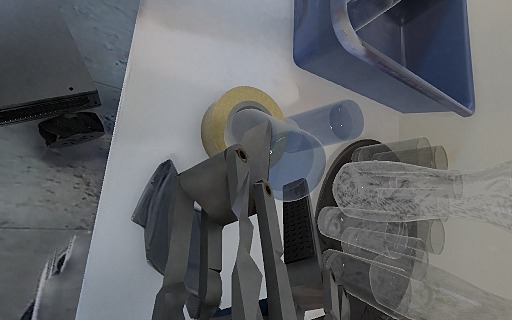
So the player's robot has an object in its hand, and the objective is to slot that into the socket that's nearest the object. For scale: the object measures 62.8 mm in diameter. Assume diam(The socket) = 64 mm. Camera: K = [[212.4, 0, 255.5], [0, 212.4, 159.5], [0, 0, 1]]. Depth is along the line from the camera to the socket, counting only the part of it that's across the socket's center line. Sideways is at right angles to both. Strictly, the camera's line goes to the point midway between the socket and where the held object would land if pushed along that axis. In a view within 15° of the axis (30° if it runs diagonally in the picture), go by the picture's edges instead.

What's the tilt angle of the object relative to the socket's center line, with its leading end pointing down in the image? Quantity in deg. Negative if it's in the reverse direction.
-16
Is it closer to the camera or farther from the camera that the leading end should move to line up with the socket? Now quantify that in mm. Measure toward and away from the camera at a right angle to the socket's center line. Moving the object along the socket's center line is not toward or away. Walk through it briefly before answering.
Leading end at [249, 135], socket at [253, 129]
Gap along the axis ≈ 17.7 mm
Pushed straight in, it lands at [242, 137]
Its miss has a component of 12.8 px closer to the camera
Scale that way ≈ 0.65 px/mm
Offset = 12.8 / 0.65 = 19.7 mm
Final answer: Farther, 19.7 mm
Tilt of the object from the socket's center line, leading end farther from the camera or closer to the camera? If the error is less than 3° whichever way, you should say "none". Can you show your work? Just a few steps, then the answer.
Leading end at [249, 135]
50 mm back along its center line: [263, 145]
If it were straight, that would be at [274, 126]
The difference has a component of 13.8 px closer to the camera
At about 0.79 px/mm, that's 13.8 / 0.79 = 17.5 mm
Its rear end leans asin(17.5 / 50) = 20° that way, so its leading end points farther from the camera
Final answer: Farther
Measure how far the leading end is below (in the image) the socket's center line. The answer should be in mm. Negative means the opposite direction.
5.0
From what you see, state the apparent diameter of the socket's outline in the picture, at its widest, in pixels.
48 px
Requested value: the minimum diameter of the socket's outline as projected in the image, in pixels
40 px
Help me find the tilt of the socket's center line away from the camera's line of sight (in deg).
34°
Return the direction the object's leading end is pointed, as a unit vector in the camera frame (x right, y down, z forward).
[-0.29, -0.31, 0.91]
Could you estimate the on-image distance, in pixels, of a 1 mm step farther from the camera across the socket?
0.6
